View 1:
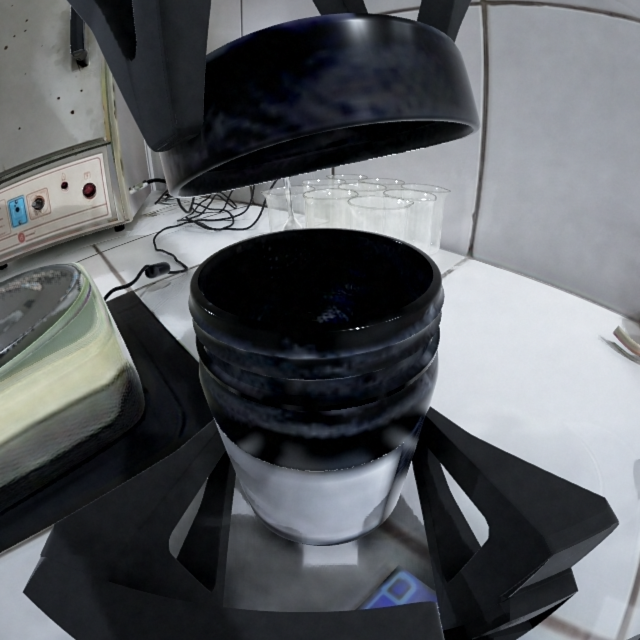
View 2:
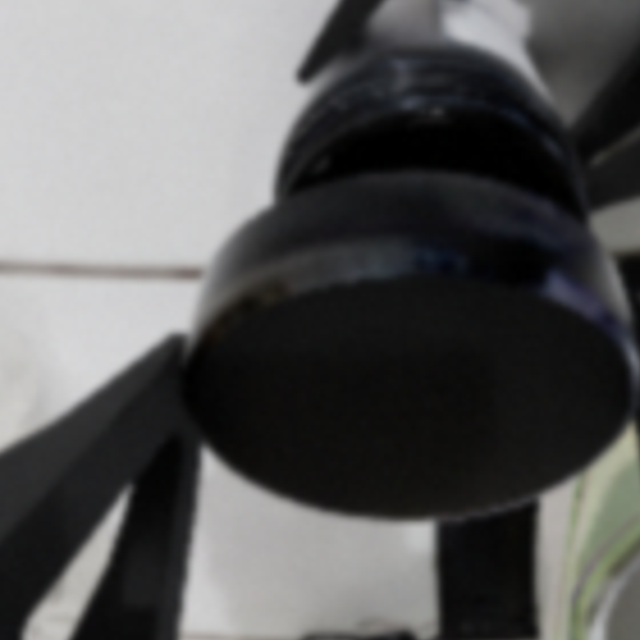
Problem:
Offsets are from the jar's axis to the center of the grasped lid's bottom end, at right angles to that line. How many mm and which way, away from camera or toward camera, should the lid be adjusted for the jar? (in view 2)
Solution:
0.6 mm away from the camera.
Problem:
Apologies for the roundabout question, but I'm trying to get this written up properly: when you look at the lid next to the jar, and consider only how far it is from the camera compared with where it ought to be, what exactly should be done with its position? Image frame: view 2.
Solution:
Move it farther from the camera
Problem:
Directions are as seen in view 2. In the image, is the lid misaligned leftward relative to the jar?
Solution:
Yes
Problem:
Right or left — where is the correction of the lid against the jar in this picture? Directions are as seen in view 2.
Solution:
Right
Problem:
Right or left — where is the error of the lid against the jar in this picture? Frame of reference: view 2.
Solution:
Left
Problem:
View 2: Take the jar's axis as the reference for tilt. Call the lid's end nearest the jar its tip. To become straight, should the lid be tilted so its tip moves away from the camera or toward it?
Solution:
It should be tilted so its tip moves away from the camera.
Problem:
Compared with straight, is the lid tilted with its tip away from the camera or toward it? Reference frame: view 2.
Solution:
It's tilted with its tip toward the camera.
